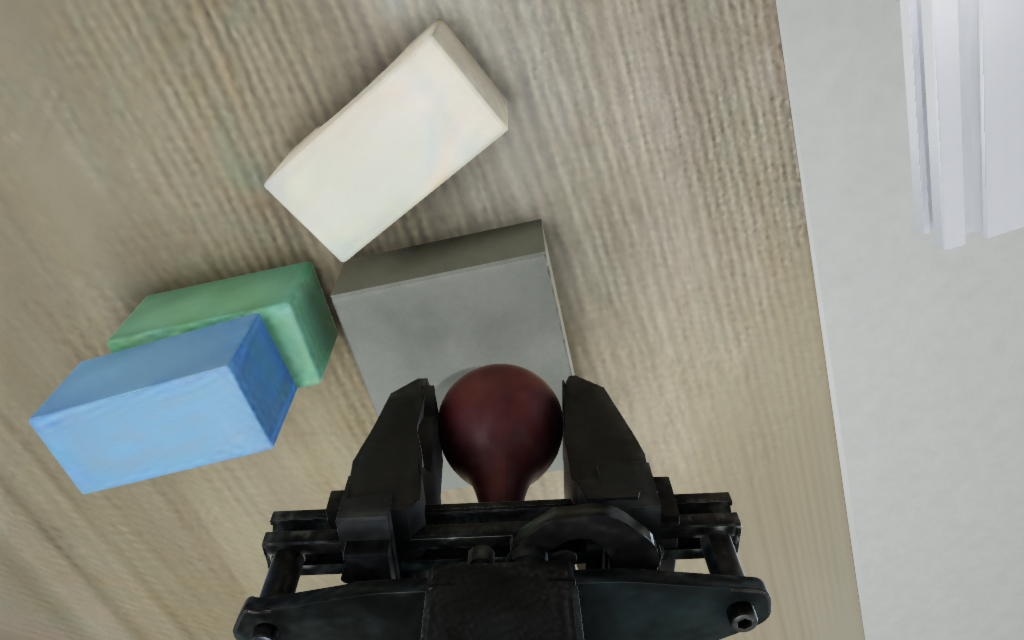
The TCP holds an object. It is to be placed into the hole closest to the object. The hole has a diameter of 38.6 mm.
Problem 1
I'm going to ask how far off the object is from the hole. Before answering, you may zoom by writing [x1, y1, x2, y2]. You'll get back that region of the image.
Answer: [250, 100, 750, 600]
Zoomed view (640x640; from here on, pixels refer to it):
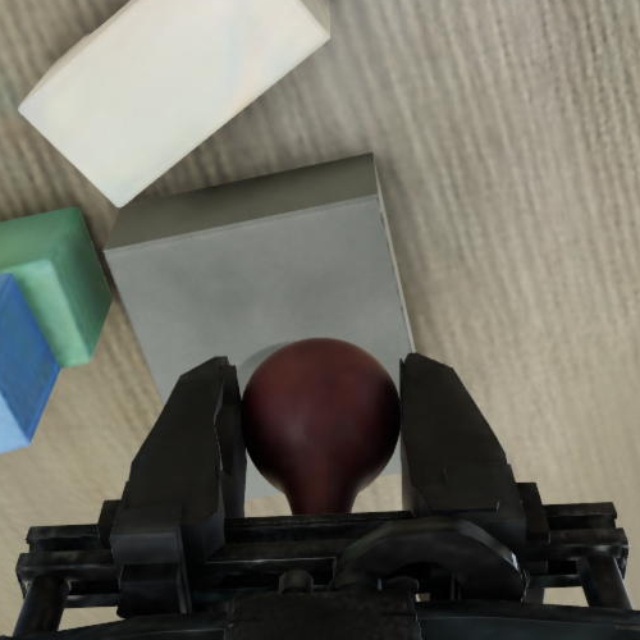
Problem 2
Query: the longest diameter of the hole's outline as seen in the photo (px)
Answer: 154
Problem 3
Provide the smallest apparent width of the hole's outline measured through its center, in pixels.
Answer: 123
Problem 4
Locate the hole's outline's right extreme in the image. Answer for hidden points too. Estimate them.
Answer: [378, 405]
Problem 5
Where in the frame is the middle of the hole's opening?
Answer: [302, 404]
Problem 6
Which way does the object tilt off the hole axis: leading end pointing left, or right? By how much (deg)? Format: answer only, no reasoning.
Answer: 0°
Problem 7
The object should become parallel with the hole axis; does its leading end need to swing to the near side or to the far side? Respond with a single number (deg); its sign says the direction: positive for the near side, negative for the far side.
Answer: -7
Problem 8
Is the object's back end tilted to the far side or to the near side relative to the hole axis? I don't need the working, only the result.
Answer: Far side
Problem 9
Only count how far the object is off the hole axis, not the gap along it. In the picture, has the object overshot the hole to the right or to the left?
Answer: It has overshot to the right.
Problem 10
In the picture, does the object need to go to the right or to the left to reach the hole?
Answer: It needs to go to the left.
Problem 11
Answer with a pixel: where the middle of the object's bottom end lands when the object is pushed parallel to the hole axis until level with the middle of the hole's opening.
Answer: [320, 318]
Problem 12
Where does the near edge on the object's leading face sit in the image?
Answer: [321, 333]
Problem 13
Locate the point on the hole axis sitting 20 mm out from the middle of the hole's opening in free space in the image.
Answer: [300, 457]
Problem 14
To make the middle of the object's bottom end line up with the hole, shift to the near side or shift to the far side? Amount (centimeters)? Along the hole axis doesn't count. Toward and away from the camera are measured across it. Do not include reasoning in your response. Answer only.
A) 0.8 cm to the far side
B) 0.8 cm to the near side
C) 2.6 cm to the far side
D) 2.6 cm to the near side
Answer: C
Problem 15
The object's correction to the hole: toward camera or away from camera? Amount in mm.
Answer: Away from camera, 26 mm.
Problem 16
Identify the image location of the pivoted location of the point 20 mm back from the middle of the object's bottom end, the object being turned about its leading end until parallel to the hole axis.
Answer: [320, 448]
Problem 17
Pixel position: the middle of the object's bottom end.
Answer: [320, 387]
